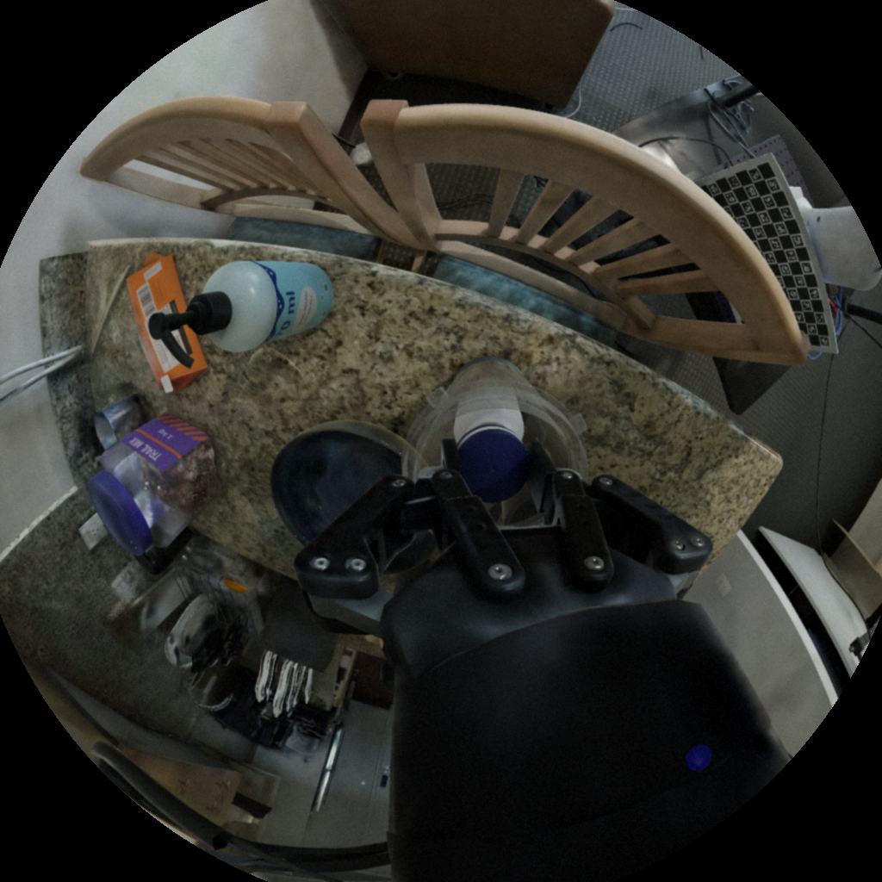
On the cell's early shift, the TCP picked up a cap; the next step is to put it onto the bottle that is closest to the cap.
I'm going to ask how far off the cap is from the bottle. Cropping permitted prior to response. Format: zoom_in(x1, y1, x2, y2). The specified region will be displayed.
zoom_in(430, 320, 600, 490)
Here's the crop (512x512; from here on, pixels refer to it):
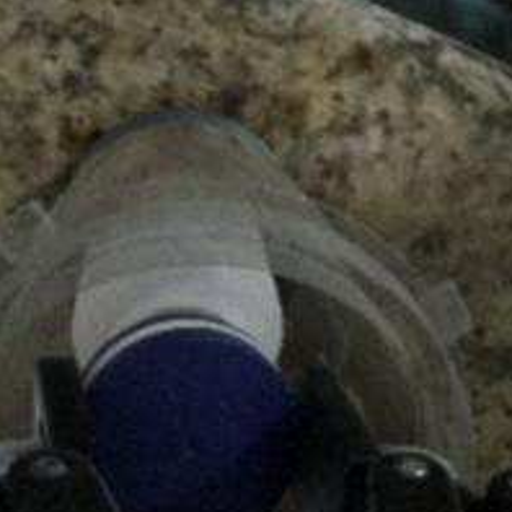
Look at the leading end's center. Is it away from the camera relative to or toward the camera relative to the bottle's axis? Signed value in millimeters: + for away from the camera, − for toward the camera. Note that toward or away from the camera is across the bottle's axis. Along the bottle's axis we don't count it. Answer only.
-8.8
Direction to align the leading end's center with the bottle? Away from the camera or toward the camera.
Away
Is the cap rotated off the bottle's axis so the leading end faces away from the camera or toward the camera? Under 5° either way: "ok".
Away
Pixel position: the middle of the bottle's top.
(179, 372)
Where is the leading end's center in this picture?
(179, 421)
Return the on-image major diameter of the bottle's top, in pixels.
145 px
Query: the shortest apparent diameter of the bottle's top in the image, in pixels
129 px
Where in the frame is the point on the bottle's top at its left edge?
(106, 375)
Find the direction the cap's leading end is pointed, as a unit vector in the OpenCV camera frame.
[-0.01, -0.29, 0.96]
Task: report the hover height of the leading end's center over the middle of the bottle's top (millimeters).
36.1 mm
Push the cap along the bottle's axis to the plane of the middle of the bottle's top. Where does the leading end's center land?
(175, 336)
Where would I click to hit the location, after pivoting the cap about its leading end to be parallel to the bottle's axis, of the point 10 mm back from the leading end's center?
(180, 450)
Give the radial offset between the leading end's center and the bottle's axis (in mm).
8.8 mm
